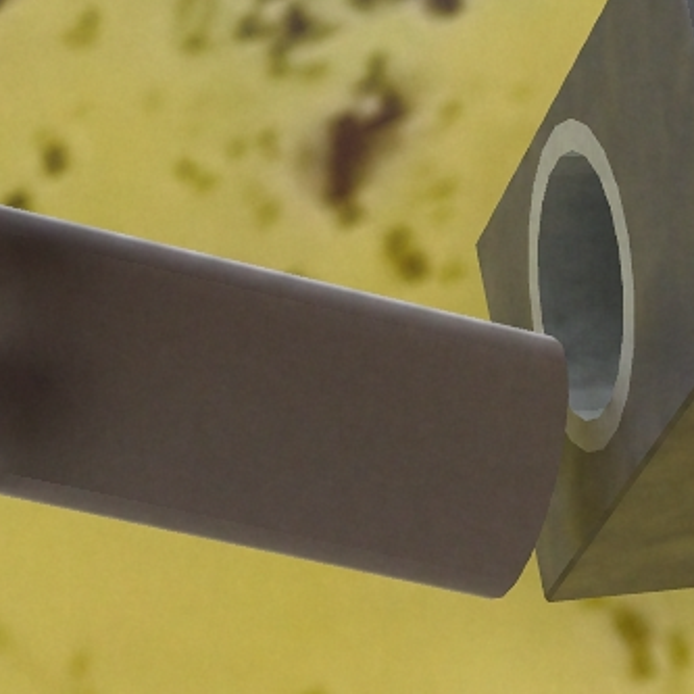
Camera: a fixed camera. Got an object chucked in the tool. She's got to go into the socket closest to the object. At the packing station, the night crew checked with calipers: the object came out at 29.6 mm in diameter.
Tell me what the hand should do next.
Swing the object's tail end 17° down in the image, pivoting on its leading end. Shift the object 20 mm up in the image and 1 mm away from the camera. Then guide it straight in.
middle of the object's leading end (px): x=521, y=467
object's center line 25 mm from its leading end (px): x=305, y=418
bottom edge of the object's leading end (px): x=493, y=600
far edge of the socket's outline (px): x=538, y=291
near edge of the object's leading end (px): x=559, y=466
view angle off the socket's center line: 72°
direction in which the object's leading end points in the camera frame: [0.92, 0.23, 0.31]
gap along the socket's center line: 9 mm
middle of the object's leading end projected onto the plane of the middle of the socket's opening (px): x=596, y=461
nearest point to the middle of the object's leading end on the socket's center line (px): x=505, y=290
